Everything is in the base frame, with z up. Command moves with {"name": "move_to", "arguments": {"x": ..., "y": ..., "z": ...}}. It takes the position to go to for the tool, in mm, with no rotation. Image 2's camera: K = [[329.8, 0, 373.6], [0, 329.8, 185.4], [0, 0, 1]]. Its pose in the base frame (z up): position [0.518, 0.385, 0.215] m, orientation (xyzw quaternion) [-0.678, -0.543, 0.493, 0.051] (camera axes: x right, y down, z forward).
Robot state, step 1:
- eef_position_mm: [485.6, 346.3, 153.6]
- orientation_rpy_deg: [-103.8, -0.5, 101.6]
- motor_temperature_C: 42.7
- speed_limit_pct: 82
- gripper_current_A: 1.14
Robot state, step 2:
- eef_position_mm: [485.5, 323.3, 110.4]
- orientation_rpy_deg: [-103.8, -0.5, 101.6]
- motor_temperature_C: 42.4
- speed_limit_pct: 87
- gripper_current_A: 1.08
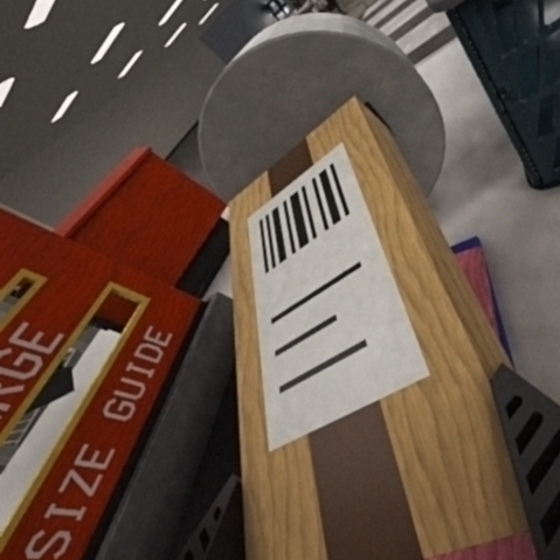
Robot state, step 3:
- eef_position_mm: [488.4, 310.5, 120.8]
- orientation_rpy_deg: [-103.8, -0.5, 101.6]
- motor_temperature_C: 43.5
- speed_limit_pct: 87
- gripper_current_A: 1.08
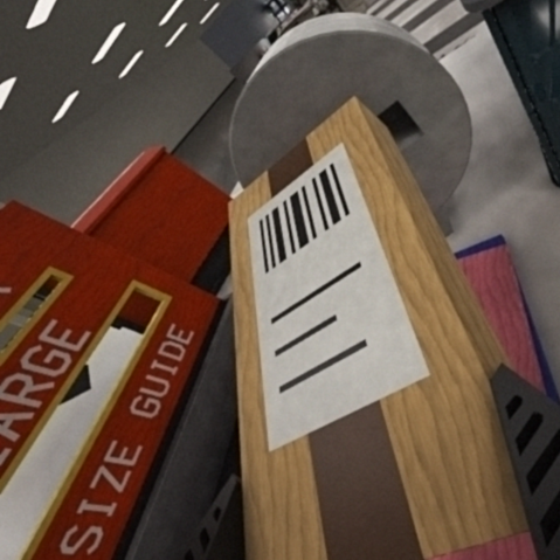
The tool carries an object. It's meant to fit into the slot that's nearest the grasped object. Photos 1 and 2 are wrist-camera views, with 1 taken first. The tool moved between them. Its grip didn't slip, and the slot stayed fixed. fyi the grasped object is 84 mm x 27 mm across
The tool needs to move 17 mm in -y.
{"name": "move_to", "arguments": {"x": 488.4, "y": 293.5, "z": 120.8}}
